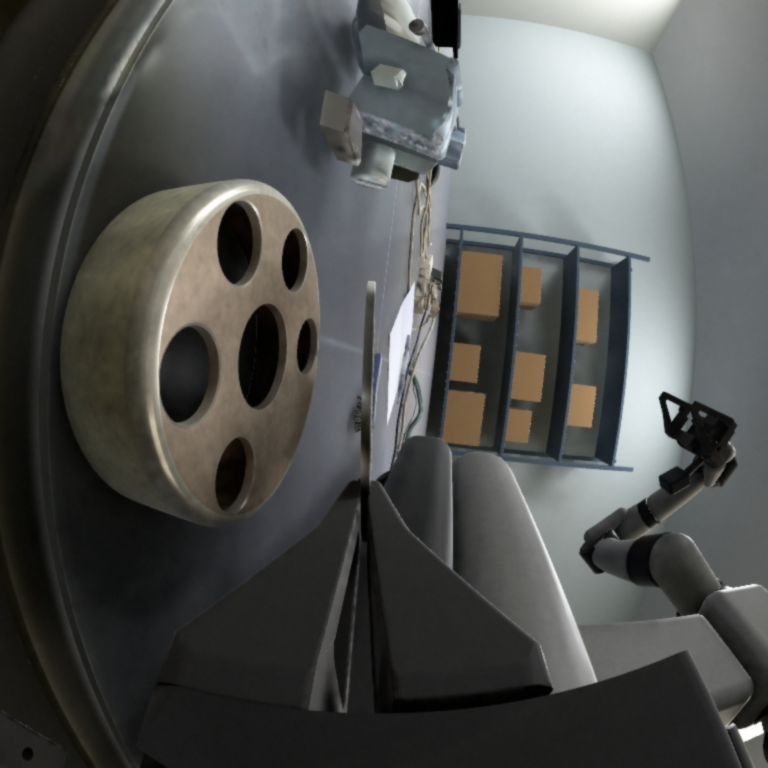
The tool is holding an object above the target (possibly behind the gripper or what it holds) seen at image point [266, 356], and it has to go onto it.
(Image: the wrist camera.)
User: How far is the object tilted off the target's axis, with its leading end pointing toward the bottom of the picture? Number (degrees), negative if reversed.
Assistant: 6
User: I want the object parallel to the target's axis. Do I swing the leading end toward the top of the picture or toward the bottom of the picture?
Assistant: up
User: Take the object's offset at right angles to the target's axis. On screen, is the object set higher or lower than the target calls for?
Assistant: lower
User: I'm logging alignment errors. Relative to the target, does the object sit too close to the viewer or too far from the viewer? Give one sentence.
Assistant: It sits too far from the viewer.
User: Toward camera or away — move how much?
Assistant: 30.2 mm toward the camera.
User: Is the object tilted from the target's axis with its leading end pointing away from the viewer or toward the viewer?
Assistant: toward
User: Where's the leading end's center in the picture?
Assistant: x=365, y=411
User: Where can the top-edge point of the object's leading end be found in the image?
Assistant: x=368, y=286
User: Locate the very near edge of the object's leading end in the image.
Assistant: x=361, y=417
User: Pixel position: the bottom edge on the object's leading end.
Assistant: x=363, y=533
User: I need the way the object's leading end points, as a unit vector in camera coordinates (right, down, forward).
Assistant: [-1.00, -0.02, -0.03]
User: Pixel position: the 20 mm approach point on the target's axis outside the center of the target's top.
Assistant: x=329, y=363
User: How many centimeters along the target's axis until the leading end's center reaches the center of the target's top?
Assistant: 2.63 cm
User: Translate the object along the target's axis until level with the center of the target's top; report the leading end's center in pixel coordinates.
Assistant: x=296, y=402
